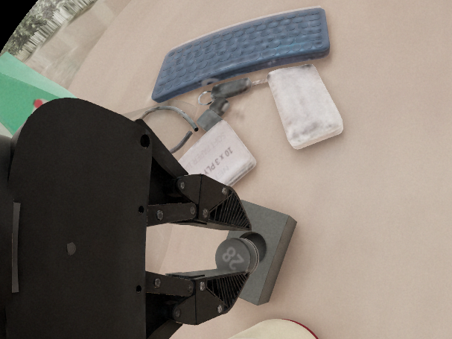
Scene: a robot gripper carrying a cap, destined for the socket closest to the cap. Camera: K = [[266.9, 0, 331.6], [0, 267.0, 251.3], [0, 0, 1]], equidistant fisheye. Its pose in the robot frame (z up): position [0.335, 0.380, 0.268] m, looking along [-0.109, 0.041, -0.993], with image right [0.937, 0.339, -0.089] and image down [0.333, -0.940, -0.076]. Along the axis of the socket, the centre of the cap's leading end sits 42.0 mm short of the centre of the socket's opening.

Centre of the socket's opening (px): (250, 248)
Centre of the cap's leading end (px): (241, 257)
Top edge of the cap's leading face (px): (244, 238)
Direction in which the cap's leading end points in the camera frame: [0.07, 0.00, 1.00]
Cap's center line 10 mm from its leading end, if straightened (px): (235, 257)
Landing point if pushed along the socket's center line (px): (259, 260)
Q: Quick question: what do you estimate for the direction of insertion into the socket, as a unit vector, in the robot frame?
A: [0.00, 0.00, -1.00]
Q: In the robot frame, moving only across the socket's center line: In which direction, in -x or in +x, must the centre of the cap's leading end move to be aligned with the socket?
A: -x
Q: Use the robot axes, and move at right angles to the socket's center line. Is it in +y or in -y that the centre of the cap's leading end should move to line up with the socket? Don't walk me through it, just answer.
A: +y
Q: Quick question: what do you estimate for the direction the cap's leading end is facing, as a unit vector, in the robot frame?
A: [-0.04, 0.06, -1.00]
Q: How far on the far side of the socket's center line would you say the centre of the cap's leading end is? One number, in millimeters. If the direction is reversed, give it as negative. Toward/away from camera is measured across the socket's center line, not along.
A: -11.5
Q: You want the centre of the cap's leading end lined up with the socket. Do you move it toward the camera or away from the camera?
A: Away
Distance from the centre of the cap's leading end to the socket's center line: 14.6 mm
